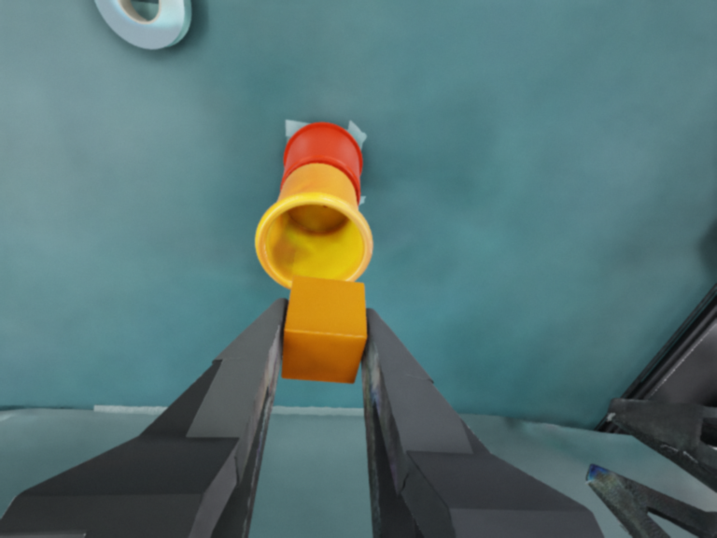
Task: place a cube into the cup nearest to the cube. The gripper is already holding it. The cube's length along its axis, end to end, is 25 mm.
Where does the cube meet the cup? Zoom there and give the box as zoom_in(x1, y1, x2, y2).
zoom_in(140, 70, 470, 400)
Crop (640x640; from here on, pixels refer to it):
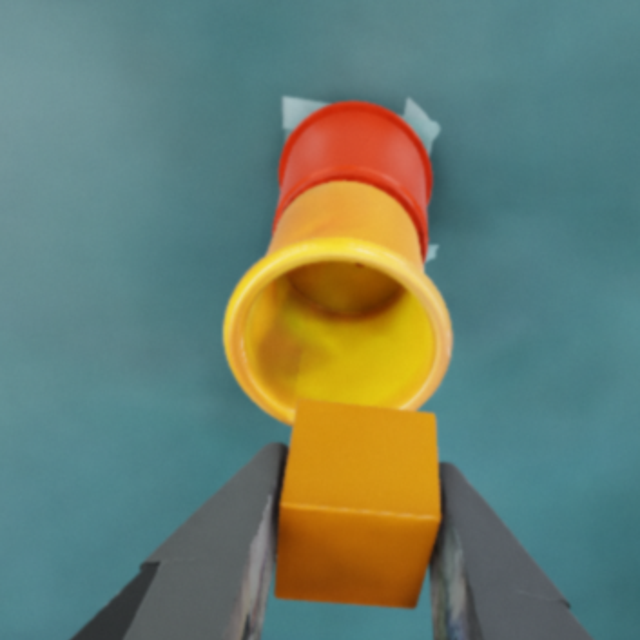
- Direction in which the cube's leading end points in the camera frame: [-0.02, -0.64, 0.77]
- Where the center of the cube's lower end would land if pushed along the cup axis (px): (365, 308)
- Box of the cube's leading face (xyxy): [290, 396, 436, 502]
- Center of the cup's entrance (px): (338, 350)
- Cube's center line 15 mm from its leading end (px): (356, 514)
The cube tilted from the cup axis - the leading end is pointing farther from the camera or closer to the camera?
Closer
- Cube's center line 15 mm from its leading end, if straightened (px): (358, 510)
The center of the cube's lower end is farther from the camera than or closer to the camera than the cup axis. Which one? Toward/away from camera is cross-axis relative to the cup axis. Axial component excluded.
Closer
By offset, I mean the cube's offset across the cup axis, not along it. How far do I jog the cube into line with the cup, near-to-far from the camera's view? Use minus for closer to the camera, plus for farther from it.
+13 mm
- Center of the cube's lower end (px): (360, 452)
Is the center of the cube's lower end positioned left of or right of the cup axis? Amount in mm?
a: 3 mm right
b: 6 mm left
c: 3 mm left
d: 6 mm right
d
